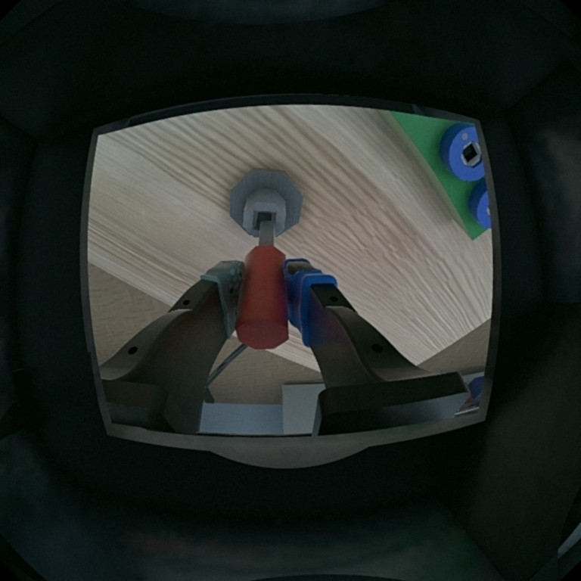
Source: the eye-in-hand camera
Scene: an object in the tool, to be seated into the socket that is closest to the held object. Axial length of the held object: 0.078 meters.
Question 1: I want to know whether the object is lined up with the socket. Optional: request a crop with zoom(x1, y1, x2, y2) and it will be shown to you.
zoom(210, 170, 310, 270)
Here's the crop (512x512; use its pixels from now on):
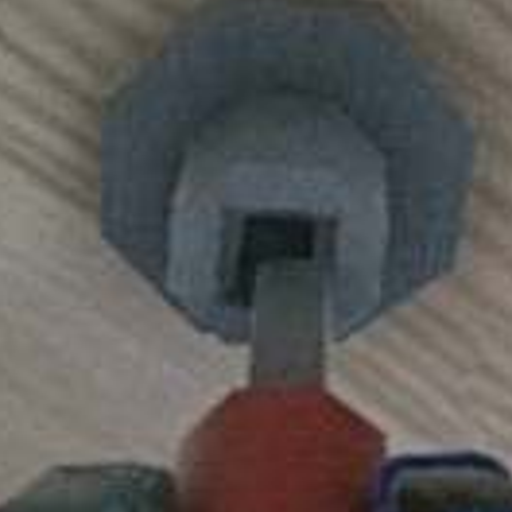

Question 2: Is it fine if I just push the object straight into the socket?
Not yet. Roll the object 9 degrees clockwise, as seen from its back end. Move the object 2.5 mm to the left and 1.5 mm toward the viewer. Then guide it straight in.

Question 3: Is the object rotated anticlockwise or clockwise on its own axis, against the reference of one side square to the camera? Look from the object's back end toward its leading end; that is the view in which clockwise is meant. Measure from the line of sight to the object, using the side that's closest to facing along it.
Anticlockwise

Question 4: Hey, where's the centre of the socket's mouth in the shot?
(275, 260)

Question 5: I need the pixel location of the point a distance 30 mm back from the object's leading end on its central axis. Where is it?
(286, 440)

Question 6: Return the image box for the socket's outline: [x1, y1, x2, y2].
[219, 209, 334, 310]

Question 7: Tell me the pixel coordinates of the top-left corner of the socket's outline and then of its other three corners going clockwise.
(225, 209), (334, 218), (323, 310), (219, 302)

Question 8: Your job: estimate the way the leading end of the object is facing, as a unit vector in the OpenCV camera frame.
[-0.04, -0.69, 0.73]

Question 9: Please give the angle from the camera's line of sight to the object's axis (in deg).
30 degrees

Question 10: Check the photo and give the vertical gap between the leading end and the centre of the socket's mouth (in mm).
2.0 mm

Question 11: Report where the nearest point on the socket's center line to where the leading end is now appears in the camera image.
(274, 269)

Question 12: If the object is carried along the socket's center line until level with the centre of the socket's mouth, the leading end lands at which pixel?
(296, 274)

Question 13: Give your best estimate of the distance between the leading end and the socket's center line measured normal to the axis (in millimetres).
2.9 mm
